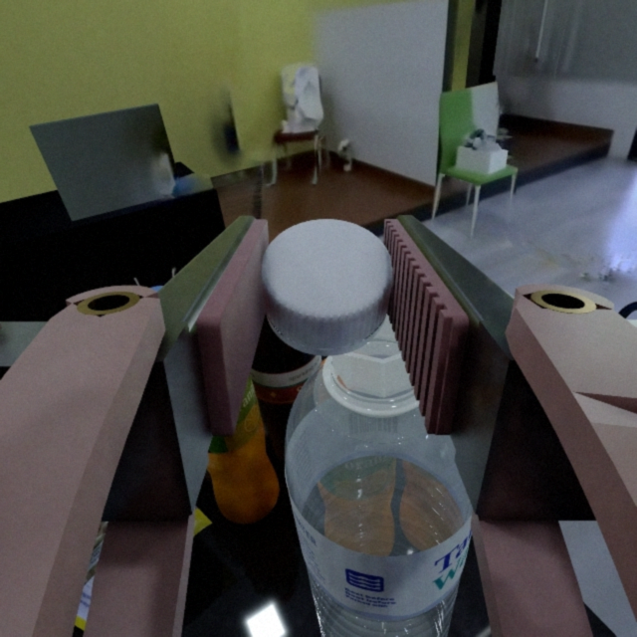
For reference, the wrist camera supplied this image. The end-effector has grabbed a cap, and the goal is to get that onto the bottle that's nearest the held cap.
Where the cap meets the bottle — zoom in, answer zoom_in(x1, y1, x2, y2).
zoom_in(190, 200, 480, 490)
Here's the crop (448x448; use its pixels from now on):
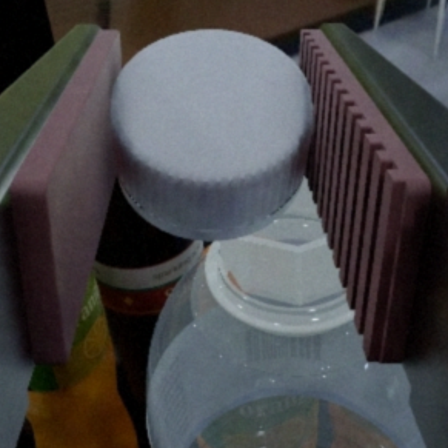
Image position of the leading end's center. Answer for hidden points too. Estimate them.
(210, 159)
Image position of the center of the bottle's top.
(292, 201)
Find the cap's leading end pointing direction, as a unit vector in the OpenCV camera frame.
[0.01, 0.57, 0.82]
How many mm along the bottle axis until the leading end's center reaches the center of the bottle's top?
8.1 mm
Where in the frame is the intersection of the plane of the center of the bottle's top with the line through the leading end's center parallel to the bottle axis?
(214, 199)
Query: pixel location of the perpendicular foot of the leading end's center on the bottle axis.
(291, 160)
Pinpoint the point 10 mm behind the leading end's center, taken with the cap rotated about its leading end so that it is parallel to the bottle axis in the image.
(205, 105)
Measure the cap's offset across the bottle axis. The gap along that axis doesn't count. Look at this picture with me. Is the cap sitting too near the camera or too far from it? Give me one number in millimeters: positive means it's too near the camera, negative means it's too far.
-1.6 mm
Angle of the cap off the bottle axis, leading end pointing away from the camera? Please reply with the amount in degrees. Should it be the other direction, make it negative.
19
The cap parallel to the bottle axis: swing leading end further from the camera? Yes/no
No
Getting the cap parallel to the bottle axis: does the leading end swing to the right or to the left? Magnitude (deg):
Right, 5 degrees
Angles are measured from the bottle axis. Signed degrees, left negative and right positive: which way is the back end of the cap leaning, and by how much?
+5°
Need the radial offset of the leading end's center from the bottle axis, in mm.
13.0 mm
